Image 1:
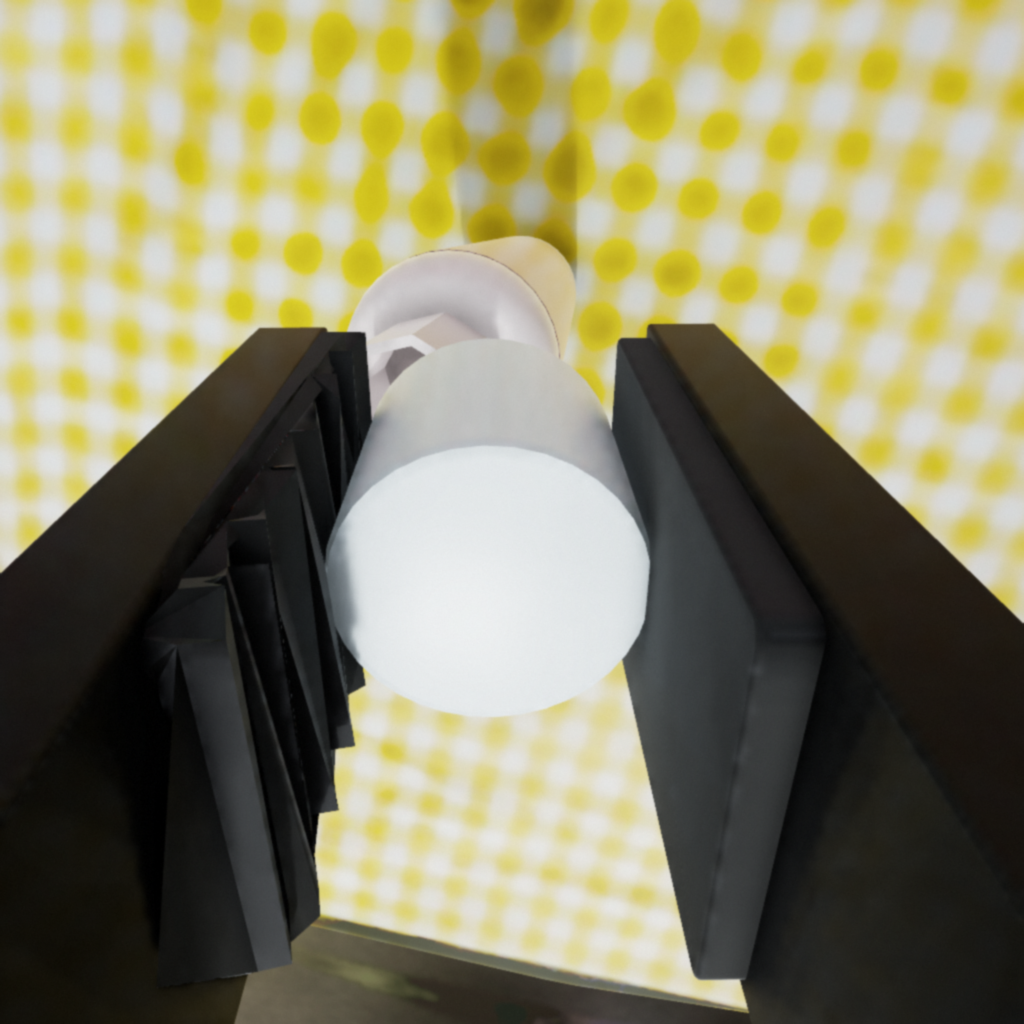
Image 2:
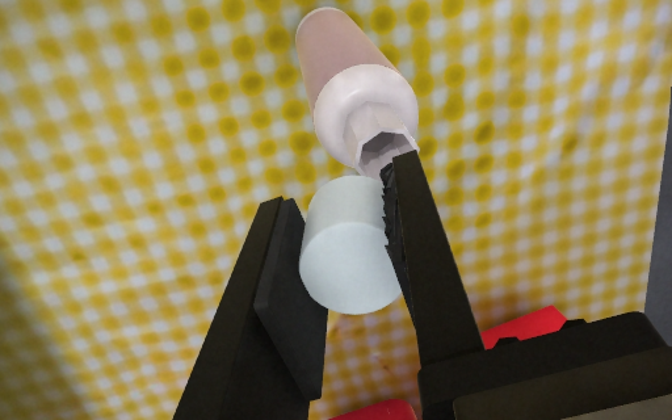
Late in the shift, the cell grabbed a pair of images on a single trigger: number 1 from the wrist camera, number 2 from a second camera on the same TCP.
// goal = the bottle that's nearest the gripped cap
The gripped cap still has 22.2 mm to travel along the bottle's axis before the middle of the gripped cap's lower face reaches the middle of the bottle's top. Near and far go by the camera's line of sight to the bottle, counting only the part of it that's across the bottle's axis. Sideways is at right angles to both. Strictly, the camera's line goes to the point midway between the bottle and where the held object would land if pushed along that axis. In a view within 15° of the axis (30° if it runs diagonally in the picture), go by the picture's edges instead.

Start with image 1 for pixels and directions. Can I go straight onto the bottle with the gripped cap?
Not yet. Swing the gripped cap's rear end 8° left and 7° up in the image, pivoting on its leading end. Move the gripped cap 15.0 mm left and 1.3 mm down in the image. Then guide it straight on.
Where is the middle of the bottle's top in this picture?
[403, 412]
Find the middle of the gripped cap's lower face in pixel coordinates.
[490, 457]
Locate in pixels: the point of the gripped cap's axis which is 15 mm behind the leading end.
[490, 526]
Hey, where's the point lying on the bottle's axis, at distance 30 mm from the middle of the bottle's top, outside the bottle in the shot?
[330, 487]
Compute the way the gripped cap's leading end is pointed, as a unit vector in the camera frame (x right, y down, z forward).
[-0.02, -0.48, 0.88]
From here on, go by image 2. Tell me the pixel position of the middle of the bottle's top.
[386, 157]
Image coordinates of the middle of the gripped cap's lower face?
[354, 217]
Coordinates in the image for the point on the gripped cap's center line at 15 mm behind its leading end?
[354, 246]
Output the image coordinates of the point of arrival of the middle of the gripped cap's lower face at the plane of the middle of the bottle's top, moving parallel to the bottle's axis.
[342, 179]
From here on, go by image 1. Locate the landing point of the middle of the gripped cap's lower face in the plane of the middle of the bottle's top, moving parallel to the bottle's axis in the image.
[514, 406]
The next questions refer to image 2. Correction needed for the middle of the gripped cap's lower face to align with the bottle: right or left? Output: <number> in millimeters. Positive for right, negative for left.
14.9
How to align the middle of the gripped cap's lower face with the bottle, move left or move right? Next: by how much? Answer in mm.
14.9 mm right
